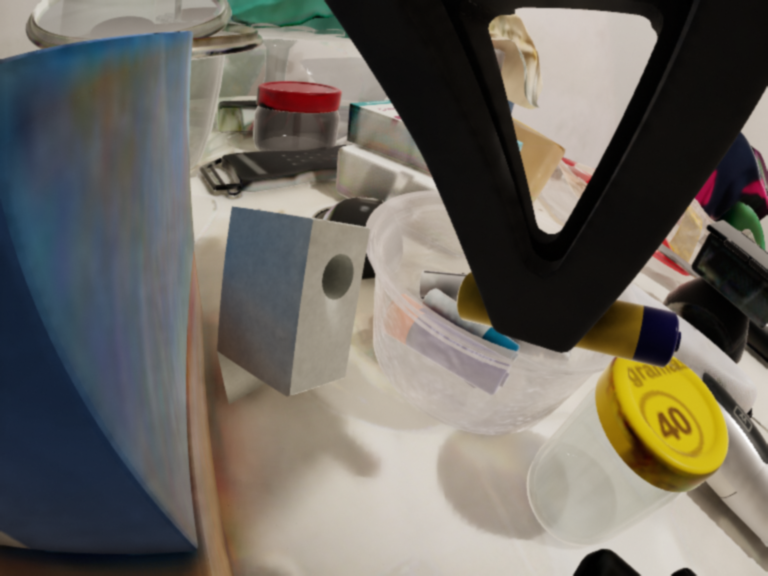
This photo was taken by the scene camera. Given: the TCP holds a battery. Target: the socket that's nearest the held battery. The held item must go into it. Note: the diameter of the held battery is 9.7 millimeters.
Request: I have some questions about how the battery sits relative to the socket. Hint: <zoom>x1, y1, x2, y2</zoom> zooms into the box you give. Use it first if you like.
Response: <zoom>300, 80, 710, 490</zoom>
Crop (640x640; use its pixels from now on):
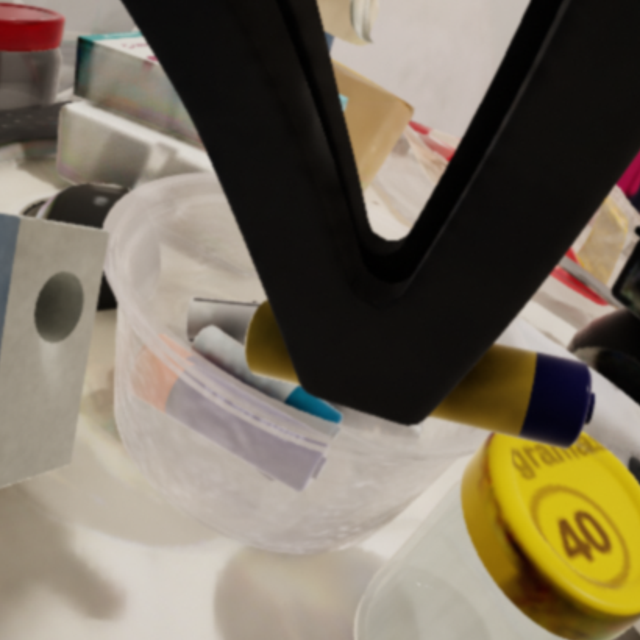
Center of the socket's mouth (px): (60, 307)
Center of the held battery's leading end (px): (258, 335)
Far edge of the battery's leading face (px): (271, 340)
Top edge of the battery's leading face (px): (266, 298)
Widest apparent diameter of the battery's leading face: 77 px
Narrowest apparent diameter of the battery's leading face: 28 px
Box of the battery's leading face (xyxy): [241, 298, 273, 373]
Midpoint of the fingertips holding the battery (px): (361, 378)
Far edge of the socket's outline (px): (81, 312)
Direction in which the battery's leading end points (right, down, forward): [-0.81, -0.19, 0.56]
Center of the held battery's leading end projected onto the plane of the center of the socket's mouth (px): (86, 290)
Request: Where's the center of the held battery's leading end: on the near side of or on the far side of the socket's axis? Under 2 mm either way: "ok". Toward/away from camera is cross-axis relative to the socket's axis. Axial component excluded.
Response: Far side
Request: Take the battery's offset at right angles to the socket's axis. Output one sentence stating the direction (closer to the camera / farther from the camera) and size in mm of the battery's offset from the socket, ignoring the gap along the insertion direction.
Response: The battery is 5.0 mm farther from the camera.
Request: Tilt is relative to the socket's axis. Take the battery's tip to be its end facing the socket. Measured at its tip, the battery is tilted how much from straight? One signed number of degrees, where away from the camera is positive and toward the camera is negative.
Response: +1.6°
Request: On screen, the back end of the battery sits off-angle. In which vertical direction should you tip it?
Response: Down
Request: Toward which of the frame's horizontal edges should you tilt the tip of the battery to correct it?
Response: Toward the top edge
